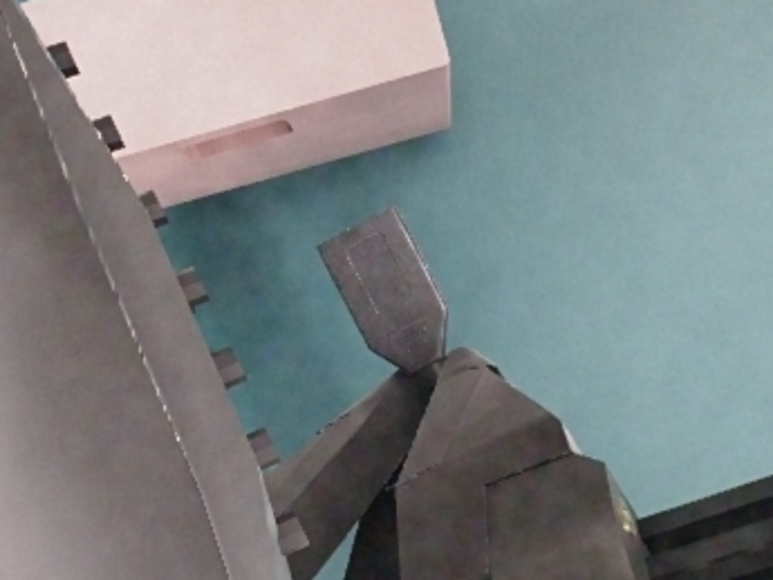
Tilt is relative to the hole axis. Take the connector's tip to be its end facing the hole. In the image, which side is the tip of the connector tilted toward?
Left

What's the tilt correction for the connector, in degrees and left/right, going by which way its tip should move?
12° right

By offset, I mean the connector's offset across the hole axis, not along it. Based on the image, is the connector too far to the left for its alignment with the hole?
No

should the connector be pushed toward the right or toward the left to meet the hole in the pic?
toward the left

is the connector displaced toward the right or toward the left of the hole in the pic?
toward the right
